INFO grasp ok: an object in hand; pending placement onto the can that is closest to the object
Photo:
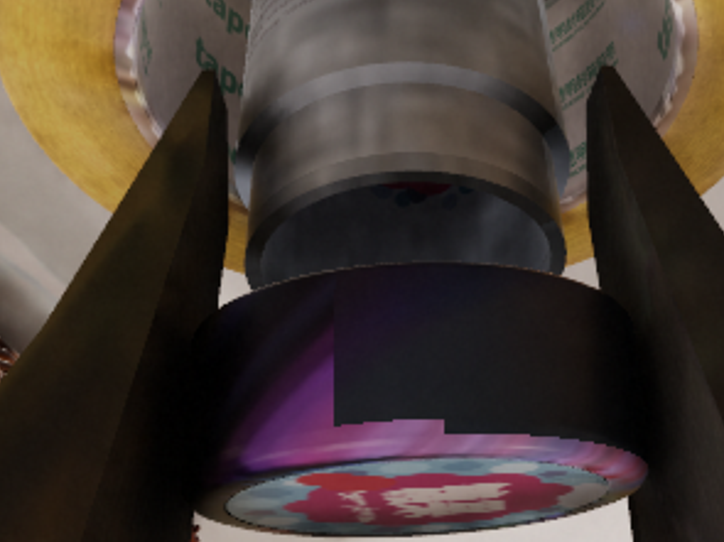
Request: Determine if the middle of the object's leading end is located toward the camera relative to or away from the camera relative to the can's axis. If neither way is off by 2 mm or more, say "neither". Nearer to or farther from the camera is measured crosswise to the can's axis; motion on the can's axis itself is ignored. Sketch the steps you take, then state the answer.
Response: Leading end at (416, 345), can at (407, 269)
Gap along the axis ≈ 12.6 mm
Pushed straight on, it lands at (413, 253)
Its miss has a component of 15.9 px toward the camera
Scale that way ≈ 4.44 px/mm
Offset = 15.9 / 4.44 = 3.6 mm
So: toward
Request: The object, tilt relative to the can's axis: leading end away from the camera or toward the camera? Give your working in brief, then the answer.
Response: Leading end at (416, 345)
10 mm back along its center line: (418, 433)
If it were straight, that would be at (419, 428)
The difference has a component of 6.5 px away from the camera
At about 3.83 px/mm, that's 6.5 / 3.83 = 1.7 mm
Its rear end leans asin(1.7 / 10) = 10° that way, so its leading end points toward the camera
So: toward
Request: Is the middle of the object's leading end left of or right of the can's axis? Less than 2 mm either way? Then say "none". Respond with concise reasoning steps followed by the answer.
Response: Leading end at (416, 345), can at (407, 269)
Gap along the axis ≈ 12.6 mm
Pushed straight on, it lands at (413, 253)
Its miss has a component of 5.8 px right
Scale that way ≈ 8.13 px/mm
Offset = 5.8 / 8.13 = 0.7 mm
So: none
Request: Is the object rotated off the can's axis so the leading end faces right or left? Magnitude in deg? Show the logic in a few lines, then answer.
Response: Leading end at (416, 345)
10 mm back along its center line: (418, 433)
If it were straight, that would be at (419, 428)
The difference has a component of 0.6 px left
At about 9.23 px/mm, that's 0.6 / 9.23 = 0.1 mm
Its rear end leans asin(0.1 / 10) = 1° that way, so its leading end points right
So: 1° right
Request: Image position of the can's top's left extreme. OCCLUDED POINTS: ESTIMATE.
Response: (243, 276)
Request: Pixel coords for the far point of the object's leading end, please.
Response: (417, 404)
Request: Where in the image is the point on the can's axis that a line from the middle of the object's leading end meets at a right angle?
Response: (410, 360)
